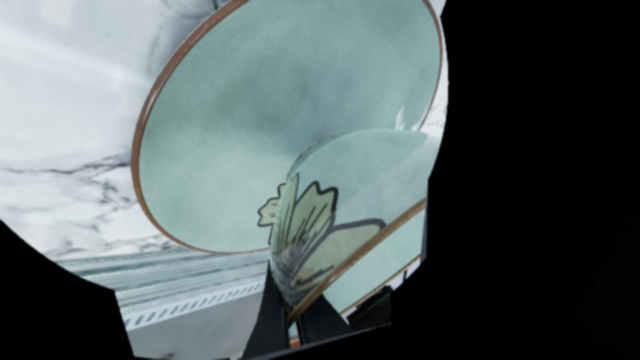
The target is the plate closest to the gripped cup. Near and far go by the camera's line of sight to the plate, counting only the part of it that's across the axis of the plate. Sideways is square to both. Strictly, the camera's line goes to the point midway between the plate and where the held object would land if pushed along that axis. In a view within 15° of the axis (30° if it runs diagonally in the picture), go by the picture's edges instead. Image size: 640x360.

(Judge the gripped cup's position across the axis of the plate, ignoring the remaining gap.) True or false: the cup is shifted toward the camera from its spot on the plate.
True
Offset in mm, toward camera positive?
11.6 mm
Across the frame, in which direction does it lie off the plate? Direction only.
left
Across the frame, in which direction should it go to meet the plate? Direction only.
right
